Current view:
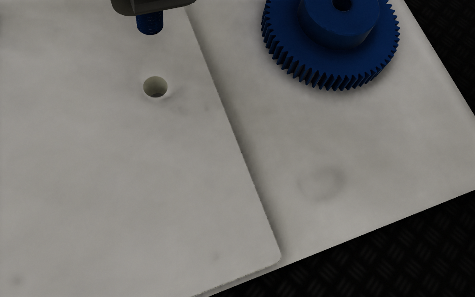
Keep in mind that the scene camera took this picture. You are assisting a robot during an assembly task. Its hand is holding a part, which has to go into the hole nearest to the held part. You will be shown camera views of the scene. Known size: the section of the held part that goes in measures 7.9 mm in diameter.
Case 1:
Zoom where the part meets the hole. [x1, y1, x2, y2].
[100, 0, 250, 150]
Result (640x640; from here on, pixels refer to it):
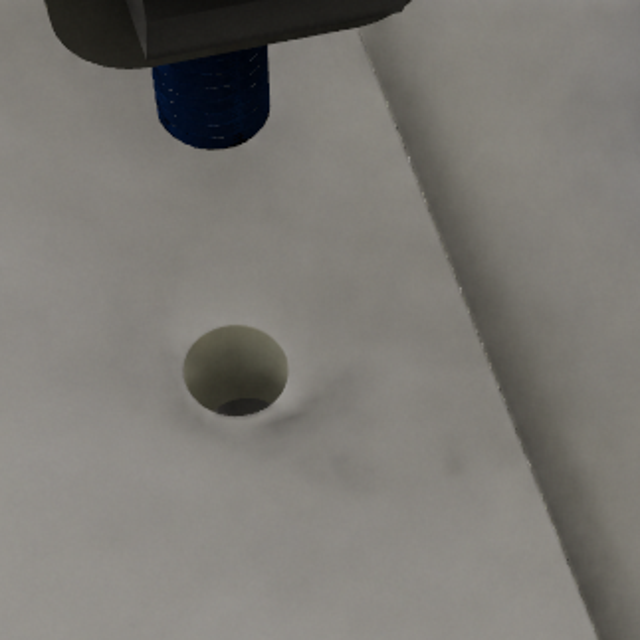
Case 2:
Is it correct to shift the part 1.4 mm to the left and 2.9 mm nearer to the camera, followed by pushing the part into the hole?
No. Swing the part's top 2 degrees to the left, pivoting on its leading end. Then make that move, and slide it straight in.
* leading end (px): [213, 106]
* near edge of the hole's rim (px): [243, 414]
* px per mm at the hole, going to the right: 11.5
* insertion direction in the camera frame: [-0.12, 0.35, 0.93]
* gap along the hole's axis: 32.0 mm
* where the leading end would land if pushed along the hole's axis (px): [248, 339]
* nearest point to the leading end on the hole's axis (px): [198, 141]
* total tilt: 2 degrees
